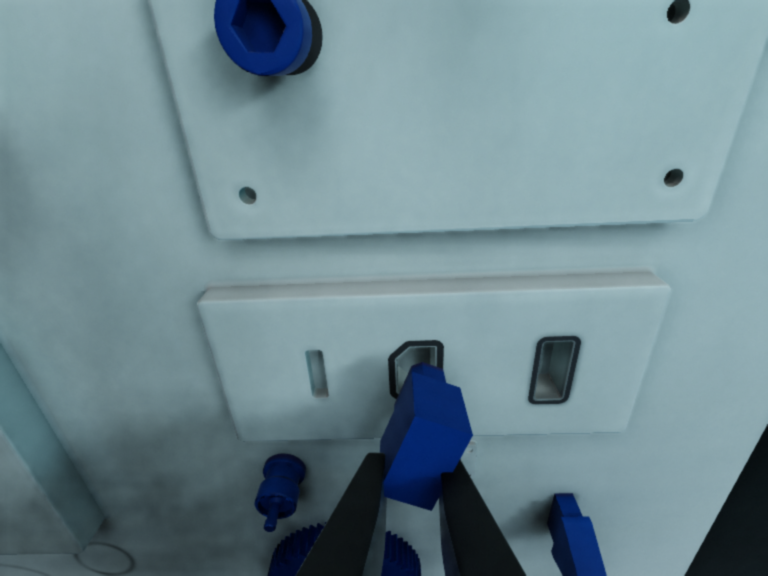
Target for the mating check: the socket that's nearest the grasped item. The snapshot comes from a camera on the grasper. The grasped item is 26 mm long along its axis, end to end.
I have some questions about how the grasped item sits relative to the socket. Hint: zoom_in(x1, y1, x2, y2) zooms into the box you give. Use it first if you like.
zoom_in(310, 320, 520, 530)
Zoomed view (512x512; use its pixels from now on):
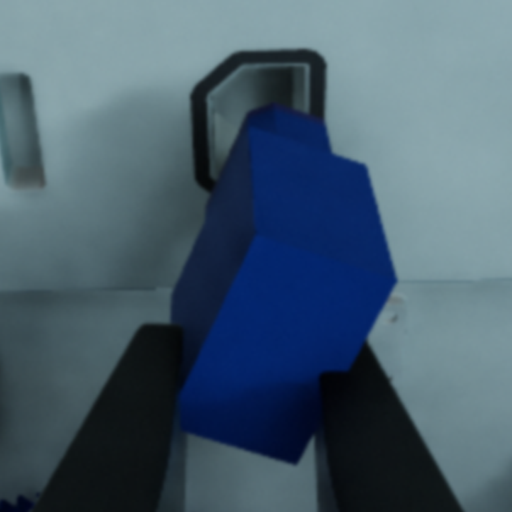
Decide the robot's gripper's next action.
Swing the grasped item's rear end 8.0° to the far side, pivoting on its leading end. Then push it straight in.
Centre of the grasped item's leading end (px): [260, 171]
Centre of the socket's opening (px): [258, 136]
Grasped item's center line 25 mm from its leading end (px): [276, 345]
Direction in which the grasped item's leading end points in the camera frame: [0.02, -0.34, 0.94]
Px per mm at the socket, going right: 9.0
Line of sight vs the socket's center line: 40.4°
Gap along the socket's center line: 5.4 mm
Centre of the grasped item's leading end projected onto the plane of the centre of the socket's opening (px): [257, 138]
